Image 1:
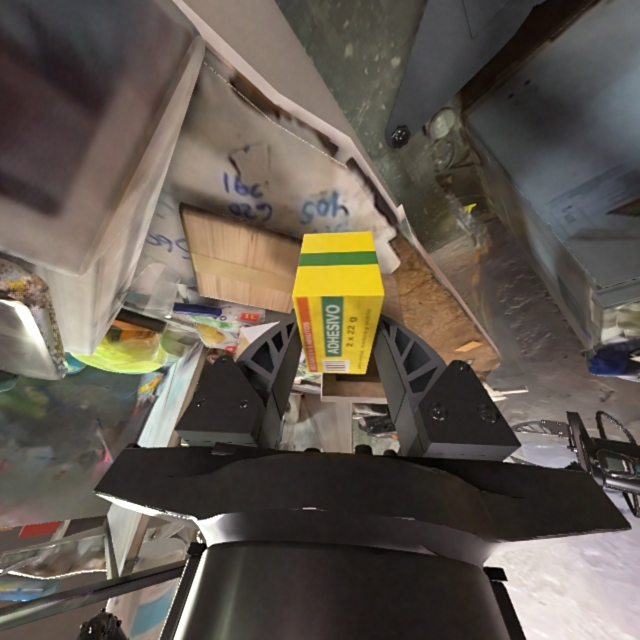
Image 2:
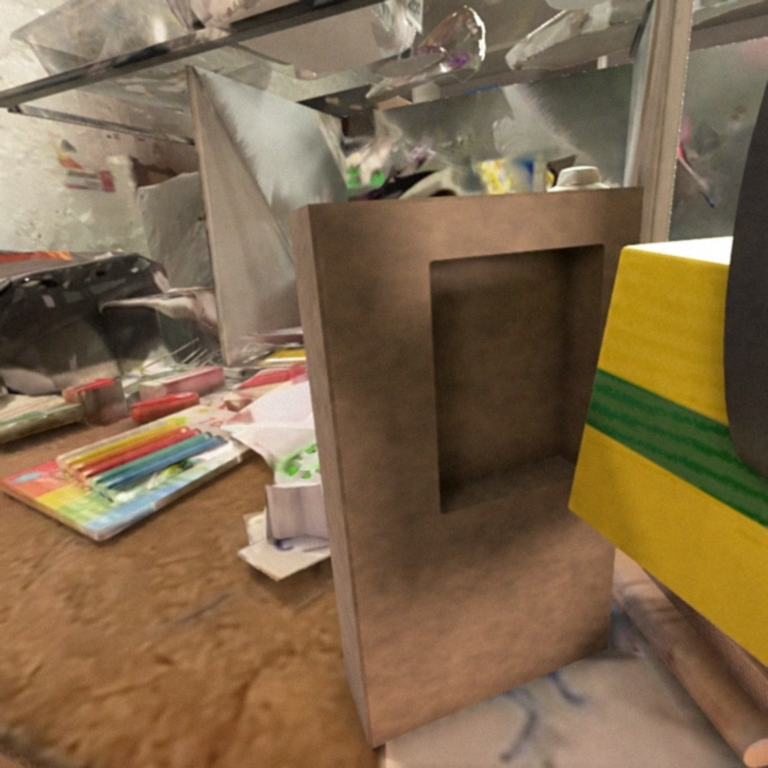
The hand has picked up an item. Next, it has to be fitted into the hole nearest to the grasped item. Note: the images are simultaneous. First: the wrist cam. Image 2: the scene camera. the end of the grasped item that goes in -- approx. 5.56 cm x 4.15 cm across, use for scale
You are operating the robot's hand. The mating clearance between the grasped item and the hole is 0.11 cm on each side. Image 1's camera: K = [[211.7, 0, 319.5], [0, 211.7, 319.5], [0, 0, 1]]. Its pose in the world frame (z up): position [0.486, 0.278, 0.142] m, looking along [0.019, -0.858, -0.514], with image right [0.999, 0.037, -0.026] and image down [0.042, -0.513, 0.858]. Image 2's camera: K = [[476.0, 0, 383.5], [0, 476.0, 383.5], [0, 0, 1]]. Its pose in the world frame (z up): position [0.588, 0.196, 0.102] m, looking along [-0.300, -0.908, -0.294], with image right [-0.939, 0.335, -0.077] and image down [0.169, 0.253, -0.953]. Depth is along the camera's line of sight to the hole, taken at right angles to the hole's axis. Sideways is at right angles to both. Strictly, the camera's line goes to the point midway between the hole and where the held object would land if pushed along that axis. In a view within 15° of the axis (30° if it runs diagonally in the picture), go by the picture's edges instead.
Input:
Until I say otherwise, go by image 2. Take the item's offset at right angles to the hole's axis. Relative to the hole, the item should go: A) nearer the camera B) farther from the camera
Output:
A
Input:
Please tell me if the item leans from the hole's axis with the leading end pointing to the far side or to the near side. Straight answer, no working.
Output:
near side
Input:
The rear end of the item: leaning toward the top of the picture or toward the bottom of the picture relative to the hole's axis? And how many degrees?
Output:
down, 6 degrees
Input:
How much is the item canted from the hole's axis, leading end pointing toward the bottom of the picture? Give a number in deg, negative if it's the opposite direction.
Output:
-6
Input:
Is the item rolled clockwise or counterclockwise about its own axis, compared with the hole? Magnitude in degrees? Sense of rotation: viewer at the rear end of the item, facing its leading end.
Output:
clockwise, 1 degree
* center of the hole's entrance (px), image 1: (360, 348)
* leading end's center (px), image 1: (336, 341)
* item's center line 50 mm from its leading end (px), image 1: (335, 296)
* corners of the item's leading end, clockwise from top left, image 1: (313, 315), (360, 315), (365, 374), (308, 373)
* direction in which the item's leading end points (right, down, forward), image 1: [0.07, 0.64, 0.76]
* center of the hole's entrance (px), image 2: (521, 381)
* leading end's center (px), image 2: (659, 375)
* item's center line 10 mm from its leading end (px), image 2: (706, 393)
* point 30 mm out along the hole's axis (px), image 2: (625, 424)
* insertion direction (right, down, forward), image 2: [-0.34, -0.25, 0.91]
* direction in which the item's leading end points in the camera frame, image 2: [-0.45, -0.38, 0.81]
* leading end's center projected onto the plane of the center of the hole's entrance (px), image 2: (600, 358)
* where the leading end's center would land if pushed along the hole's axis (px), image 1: (334, 349)
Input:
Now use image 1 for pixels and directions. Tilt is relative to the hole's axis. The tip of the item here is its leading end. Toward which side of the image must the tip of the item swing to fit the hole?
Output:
Left
